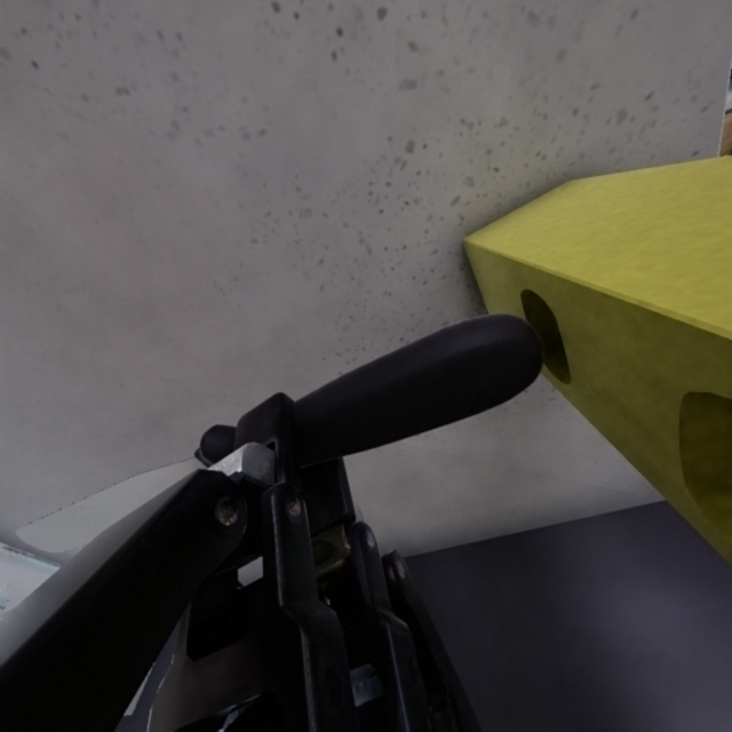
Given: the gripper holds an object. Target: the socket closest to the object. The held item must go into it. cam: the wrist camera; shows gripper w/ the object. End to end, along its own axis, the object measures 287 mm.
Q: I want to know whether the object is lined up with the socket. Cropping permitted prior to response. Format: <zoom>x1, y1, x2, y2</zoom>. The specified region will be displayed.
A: <zoom>190, 110, 620, 540</zoom>
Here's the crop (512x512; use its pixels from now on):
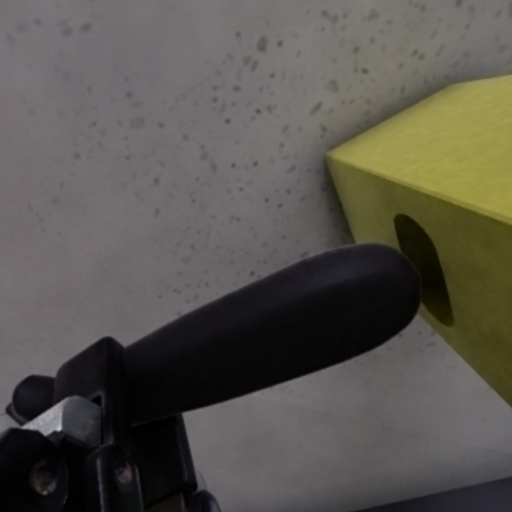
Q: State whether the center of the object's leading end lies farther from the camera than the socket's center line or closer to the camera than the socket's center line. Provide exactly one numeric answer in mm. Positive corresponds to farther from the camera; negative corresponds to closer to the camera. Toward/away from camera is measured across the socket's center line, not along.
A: -2.6
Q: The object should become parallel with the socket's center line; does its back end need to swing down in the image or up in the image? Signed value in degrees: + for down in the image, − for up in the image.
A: 1.1
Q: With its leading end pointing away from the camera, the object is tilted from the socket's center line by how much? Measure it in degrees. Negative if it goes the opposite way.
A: -0.6
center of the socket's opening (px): (422, 270)
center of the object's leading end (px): (417, 272)
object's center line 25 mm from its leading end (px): (319, 311)
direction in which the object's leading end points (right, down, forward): [0.88, -0.39, -0.29]
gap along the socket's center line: 1.9 mm
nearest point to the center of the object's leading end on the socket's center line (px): (414, 274)
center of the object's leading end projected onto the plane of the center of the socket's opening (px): (425, 269)
